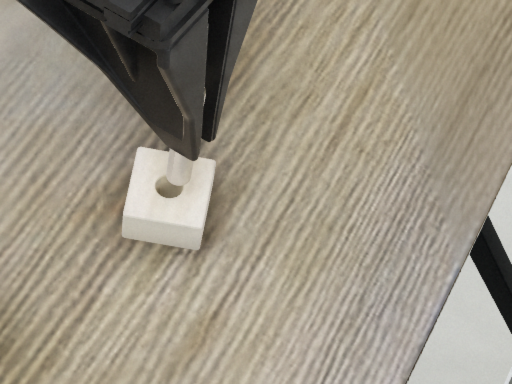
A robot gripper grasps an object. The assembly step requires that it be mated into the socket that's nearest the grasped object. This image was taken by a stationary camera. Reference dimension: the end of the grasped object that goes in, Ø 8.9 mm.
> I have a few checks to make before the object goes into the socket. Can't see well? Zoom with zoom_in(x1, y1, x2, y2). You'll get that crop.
zoom_in(110, 120, 210, 220)
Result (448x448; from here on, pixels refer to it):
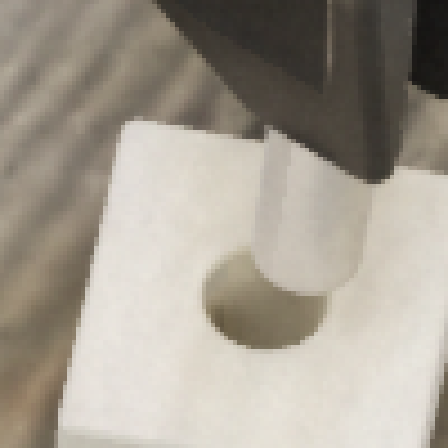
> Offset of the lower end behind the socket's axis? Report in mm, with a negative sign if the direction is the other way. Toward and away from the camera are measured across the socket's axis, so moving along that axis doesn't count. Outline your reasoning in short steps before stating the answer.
Lower end at [307, 251], socket at [265, 294]
Gap along the axis ≈ 8.0 mm
Pushed straight in, it lands at [300, 309]
Its miss has a component of 10.5 px toward the viewer
Scale that way ≈ 10.45 px/mm
Offset = 10.5 / 10.45 = 1.0 mm
So: -1.0
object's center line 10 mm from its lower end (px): [317, 178]
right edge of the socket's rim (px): [327, 301]
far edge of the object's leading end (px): [312, 205]
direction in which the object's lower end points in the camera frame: [-0.12, 0.55, 0.83]
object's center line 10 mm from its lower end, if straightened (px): [315, 177]
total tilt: 1°
